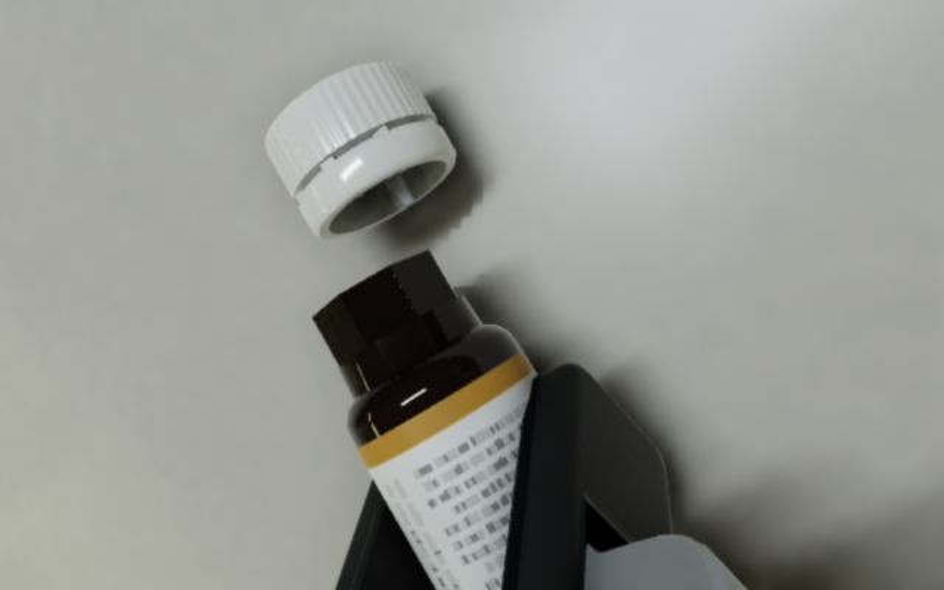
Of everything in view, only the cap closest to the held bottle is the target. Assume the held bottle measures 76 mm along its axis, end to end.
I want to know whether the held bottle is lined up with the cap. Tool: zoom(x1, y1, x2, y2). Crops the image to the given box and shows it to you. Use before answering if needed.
zoom(30, 10, 610, 590)
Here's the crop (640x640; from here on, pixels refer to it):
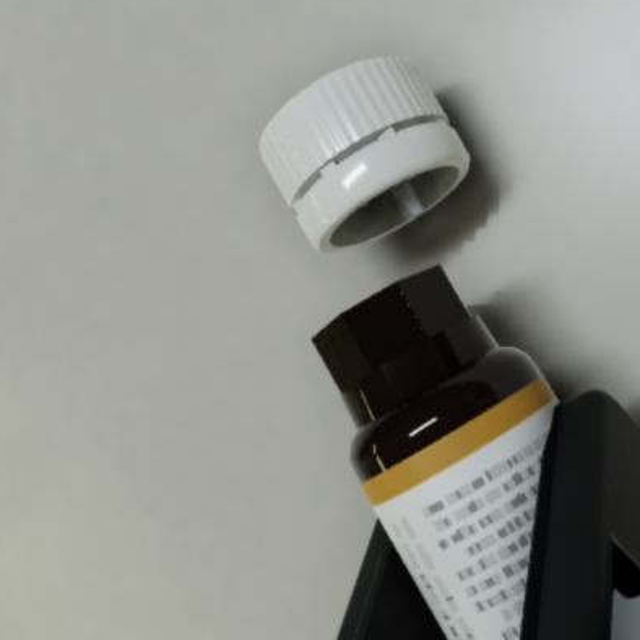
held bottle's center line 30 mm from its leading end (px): (511, 530)
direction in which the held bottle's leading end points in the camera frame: [-0.51, -0.86, 0.07]
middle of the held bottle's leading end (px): (379, 303)
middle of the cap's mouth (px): (395, 207)

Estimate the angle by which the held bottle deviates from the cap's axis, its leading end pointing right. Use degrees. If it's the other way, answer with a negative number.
0
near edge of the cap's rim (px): (387, 188)
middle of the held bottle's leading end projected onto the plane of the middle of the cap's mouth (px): (335, 226)
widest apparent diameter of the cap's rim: 148 px
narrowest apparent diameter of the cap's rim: 37 px

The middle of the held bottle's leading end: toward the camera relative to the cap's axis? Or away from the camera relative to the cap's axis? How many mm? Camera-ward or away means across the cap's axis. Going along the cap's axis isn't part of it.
toward, 6 mm

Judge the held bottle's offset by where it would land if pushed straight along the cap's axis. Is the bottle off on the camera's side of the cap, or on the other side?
the camera's side
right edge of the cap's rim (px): (459, 171)
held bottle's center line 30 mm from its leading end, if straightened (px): (511, 531)
